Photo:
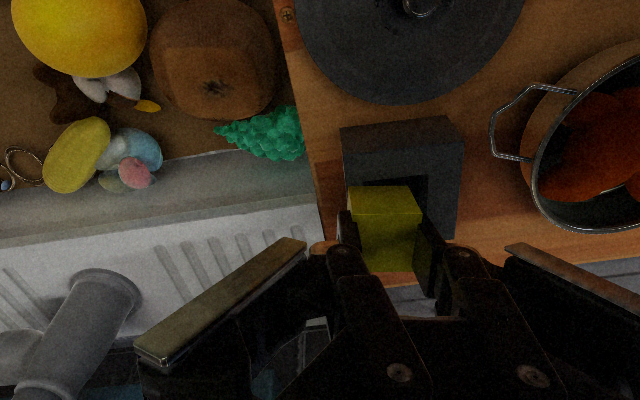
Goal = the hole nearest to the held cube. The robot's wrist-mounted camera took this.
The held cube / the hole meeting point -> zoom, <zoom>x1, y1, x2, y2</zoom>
<zoom>280, 130, 490, 340</zoom>
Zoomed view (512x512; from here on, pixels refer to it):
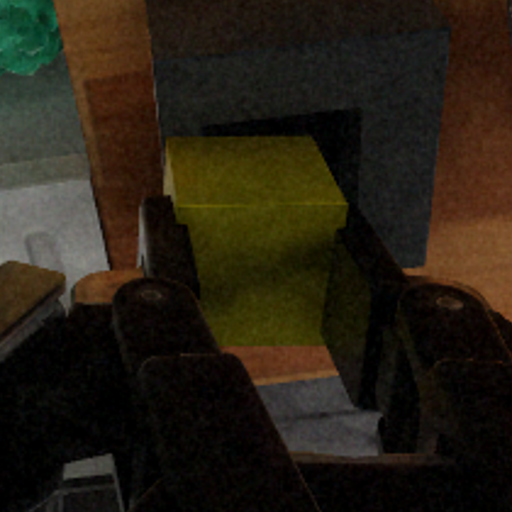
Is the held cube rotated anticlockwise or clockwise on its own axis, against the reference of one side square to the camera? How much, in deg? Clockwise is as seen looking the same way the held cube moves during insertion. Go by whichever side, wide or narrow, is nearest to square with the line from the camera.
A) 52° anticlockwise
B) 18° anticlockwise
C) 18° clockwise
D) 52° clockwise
C
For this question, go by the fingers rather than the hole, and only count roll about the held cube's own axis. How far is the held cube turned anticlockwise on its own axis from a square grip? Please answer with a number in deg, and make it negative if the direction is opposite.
2
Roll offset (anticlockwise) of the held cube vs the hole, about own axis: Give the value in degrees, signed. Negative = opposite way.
-7
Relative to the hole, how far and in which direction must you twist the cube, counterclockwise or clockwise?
Twist it 7° counterclockwise.
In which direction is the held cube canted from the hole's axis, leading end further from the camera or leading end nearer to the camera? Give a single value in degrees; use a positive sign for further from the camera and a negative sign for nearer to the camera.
9
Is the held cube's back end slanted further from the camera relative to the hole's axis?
no
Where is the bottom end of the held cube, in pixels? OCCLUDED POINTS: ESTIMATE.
(234, 201)
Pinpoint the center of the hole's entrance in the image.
(281, 182)
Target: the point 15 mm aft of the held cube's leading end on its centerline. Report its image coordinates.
(245, 239)
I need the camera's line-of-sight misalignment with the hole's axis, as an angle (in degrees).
38
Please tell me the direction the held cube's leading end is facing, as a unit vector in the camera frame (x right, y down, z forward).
[0.00, -0.45, 0.89]
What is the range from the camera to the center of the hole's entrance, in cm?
18.8 cm
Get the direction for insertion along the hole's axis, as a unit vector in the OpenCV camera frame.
[-0.01, -0.58, 0.81]
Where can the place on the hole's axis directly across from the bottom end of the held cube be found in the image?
(284, 191)
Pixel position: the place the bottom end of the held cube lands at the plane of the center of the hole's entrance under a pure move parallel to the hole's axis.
(232, 193)
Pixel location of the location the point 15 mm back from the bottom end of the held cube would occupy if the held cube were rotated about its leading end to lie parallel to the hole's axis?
(244, 249)
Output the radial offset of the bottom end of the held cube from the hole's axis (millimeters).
10.3
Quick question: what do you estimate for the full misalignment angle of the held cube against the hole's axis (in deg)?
9
